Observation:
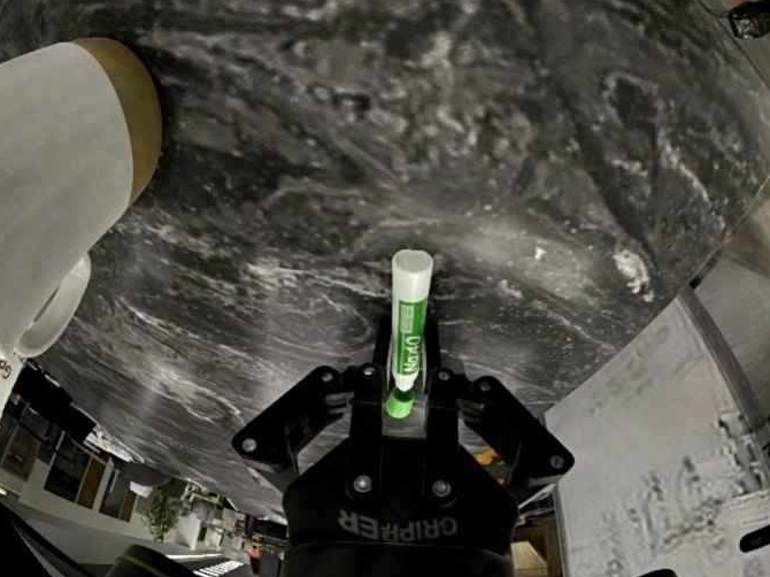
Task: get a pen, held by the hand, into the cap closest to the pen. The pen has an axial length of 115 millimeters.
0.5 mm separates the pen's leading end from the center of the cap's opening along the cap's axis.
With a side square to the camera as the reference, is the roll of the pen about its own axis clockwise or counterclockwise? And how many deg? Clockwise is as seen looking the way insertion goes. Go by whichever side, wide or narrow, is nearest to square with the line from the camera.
Hard to tell from this view: probably between 19.0° clockwise and 11.0° counterclockwise. I'd look again from closer, or from another side.
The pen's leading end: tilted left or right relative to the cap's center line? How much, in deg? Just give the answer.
8.5° right
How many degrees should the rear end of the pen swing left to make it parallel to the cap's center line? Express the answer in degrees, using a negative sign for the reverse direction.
-8.5
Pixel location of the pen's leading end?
(403, 392)
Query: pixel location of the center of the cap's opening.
(403, 393)
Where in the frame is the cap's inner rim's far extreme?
(406, 385)
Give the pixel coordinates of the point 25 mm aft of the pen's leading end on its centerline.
(405, 373)
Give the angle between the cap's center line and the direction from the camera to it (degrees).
30.3
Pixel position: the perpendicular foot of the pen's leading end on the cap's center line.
(403, 392)
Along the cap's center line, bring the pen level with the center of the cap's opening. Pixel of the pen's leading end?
(403, 392)
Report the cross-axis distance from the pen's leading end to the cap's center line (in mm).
0.5
